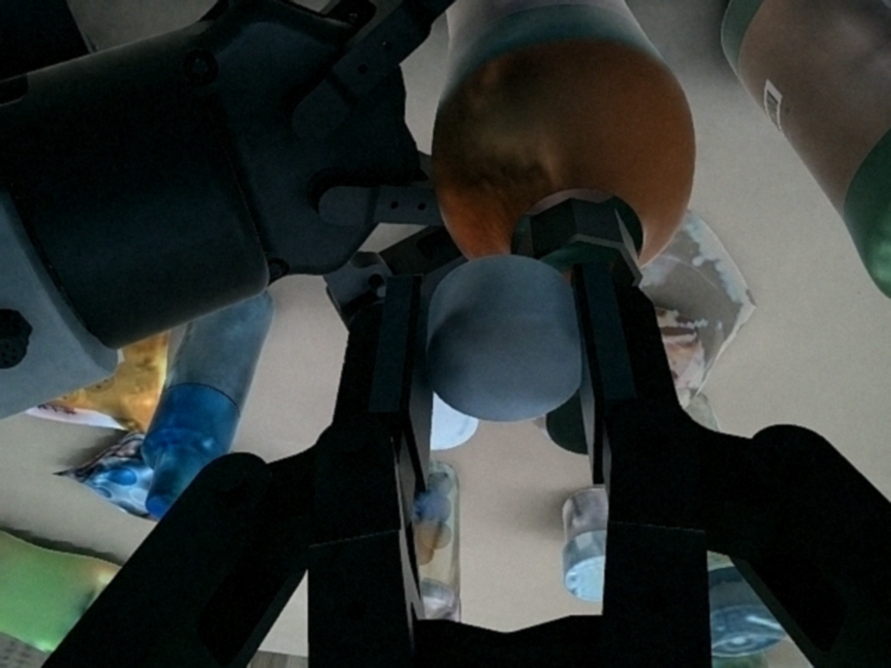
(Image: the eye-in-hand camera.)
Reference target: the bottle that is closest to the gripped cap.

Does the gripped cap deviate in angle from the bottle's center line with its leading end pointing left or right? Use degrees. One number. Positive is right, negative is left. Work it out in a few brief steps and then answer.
Leading end at (503, 310)
10 mm back along its center line: (504, 345)
If it were straight, that would be at (505, 343)
The difference has a component of 1.1 px left
At about 5.26 px/mm, that's 1.1 / 5.26 = 0.2 mm
Its tail end leans asin(0.2 / 10) = 1° that way, so its leading end points right
Answer: +1
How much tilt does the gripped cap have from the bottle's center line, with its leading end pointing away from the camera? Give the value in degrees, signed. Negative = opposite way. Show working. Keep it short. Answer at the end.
If it were straight, the gripped cap would be seen about 39° from end-on
It's seen about 42° from end-on
Its tail end leans 42 - 39 = 3° farther from the camera, so its leading end points closer to the camera
Answer: -3
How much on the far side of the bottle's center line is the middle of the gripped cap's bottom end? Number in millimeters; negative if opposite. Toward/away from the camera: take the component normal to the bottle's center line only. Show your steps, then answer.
Leading end at (503, 310), bottle at (581, 284)
Gap along the axis ≈ 3.6 mm
Pushed straight on, it lands at (502, 299)
Its miss has a component of 4.4 px farther from the camera
Scale that way ≈ 3.93 px/mm
Offset = 4.4 / 3.93 = 1.1 mm
Answer: +1.1
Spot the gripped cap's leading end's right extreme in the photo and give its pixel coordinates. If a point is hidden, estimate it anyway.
(577, 301)
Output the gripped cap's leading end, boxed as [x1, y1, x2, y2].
[429, 252, 577, 362]
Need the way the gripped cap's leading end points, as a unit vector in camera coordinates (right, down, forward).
[0.03, -0.69, 0.72]
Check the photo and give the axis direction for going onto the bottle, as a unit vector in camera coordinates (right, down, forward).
[0.01, -0.65, 0.76]
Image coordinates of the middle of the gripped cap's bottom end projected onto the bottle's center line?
(583, 295)
